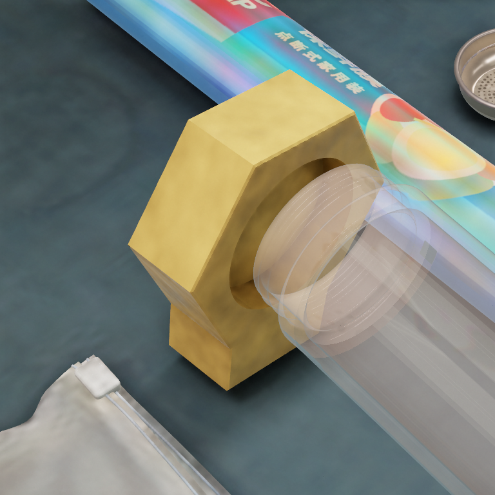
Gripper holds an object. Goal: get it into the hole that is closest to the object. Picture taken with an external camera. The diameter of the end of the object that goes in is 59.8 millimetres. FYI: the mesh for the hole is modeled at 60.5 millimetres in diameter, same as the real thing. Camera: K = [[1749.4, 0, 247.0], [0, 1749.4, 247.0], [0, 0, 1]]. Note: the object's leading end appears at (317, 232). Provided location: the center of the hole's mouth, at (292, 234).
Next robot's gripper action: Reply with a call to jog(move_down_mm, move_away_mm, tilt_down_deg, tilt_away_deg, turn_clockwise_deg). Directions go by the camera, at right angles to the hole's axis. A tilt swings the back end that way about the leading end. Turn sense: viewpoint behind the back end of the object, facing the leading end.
jog(5.6, -5.4, -6, 1, 0)
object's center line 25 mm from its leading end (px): (365, 275)
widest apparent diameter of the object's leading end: 169 px
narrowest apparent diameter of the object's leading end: 82 px
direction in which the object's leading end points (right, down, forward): [-0.63, -0.59, 0.51]
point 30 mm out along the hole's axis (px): (356, 280)
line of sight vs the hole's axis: 60.9°
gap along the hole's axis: 4 mm
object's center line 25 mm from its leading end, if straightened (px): (370, 269)
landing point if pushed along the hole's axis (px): (308, 225)
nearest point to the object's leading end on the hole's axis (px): (301, 240)
